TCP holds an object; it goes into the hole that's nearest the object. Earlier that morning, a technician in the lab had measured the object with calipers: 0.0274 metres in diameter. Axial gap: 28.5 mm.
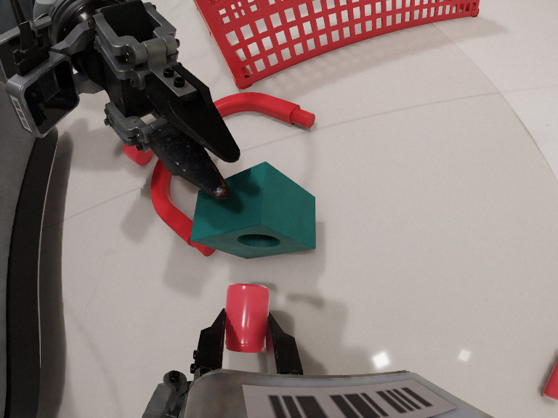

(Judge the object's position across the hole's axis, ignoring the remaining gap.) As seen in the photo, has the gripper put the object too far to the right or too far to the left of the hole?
It has put it too far to the left.
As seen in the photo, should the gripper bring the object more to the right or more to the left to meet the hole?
It should bring it more to the right.
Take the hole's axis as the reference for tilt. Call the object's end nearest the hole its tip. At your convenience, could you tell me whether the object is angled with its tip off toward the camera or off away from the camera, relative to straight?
Toward
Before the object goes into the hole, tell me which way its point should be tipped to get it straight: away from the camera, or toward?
Away
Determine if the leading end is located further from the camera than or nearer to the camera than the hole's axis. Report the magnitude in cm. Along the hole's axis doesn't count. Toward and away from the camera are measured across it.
Unclear from this view: probably between 0.2 cm nearer and 0.8 cm further. I'd look again from closer, or from another side.
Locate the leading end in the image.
x=248, y=285
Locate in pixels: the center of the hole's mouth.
x=258, y=241
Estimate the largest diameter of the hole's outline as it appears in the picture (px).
44 px
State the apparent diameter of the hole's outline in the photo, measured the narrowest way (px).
13 px
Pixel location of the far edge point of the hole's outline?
x=257, y=247
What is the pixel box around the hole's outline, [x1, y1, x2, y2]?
[236, 234, 280, 247]
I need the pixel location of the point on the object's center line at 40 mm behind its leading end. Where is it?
x=244, y=346
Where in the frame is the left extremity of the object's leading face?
x=228, y=283
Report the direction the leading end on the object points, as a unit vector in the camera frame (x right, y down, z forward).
[0.05, -0.93, 0.36]
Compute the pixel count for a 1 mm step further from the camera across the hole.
0.4
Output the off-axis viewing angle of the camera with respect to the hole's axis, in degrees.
73 degrees
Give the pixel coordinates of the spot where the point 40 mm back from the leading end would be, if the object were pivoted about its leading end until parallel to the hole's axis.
x=245, y=346
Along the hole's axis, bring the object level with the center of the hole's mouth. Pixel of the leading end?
x=251, y=242
